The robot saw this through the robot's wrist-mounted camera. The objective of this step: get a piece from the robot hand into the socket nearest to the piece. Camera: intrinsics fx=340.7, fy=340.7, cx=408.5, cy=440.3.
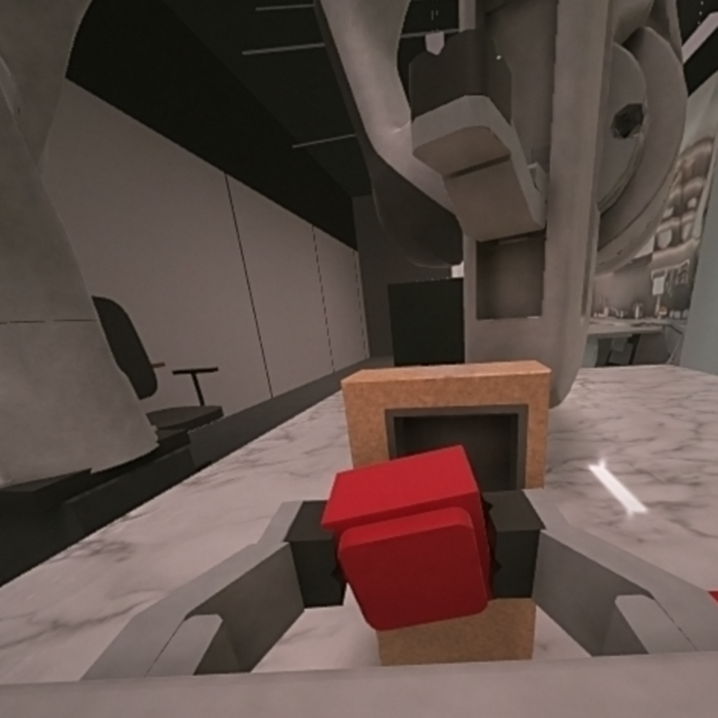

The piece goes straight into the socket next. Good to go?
No. Tilt the piece's back end 11 degrees to the left and 6 degrees nearer to the camera, pivoting on its leading end. Twist it 9 degrees clockwise, as seen from its back end. Move the piece 10.1 mm to the right and 6.8 mm nearer to the camera. Then guide it straight in.
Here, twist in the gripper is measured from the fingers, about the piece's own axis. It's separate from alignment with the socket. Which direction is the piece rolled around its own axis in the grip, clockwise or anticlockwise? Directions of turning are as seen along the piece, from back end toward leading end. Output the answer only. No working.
anticlockwise
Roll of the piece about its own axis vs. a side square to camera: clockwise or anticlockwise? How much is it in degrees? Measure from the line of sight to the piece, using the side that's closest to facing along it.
anticlockwise, 10 degrees
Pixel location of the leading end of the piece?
(412, 508)
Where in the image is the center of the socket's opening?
(455, 471)
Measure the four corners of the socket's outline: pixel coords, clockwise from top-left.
(393, 416), (518, 412), (515, 523), (402, 521)
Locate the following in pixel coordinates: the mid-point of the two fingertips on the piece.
(413, 515)
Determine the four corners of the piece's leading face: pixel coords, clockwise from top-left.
(335, 472), (461, 444), (480, 541), (371, 562)
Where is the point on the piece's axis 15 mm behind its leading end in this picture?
(415, 550)
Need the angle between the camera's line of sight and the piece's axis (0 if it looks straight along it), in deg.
38 degrees
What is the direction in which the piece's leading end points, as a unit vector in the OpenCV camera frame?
[-0.03, -0.45, 0.89]
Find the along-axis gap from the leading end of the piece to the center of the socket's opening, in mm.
13.1 mm
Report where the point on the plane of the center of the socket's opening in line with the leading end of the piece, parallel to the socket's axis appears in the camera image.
(418, 486)
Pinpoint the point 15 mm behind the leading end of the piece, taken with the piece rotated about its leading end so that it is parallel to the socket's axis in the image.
(403, 544)
